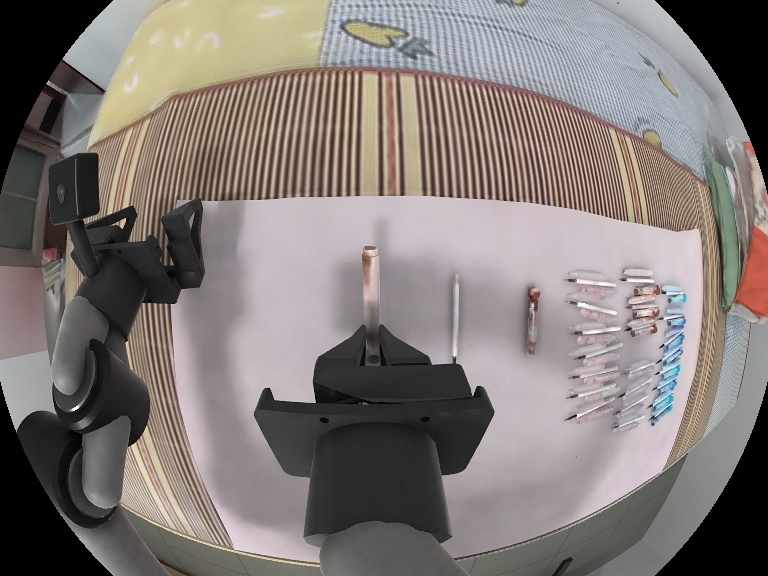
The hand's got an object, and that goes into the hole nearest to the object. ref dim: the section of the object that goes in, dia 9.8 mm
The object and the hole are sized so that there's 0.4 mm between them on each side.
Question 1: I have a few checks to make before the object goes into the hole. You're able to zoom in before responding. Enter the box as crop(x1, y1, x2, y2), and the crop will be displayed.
crop(320, 290, 420, 390)
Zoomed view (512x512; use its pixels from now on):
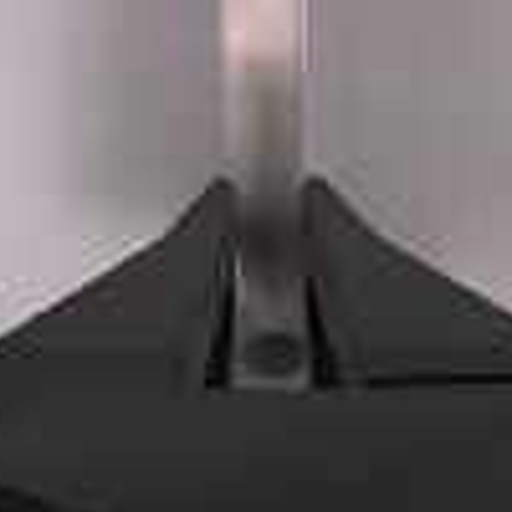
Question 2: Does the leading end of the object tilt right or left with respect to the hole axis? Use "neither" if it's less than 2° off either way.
neither
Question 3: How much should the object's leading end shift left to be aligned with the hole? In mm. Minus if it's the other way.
0
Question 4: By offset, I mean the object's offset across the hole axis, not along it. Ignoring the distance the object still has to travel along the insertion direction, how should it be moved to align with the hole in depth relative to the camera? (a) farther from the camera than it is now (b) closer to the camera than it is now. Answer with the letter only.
b
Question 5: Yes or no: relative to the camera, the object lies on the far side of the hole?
Yes
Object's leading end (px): [272, 325]
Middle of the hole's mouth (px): [273, 354]
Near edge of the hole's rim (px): [274, 377]
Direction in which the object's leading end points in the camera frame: [0.00, 0.89, 0.46]
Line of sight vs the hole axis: 49°
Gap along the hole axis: 4 mm
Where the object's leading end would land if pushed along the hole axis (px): [273, 342]
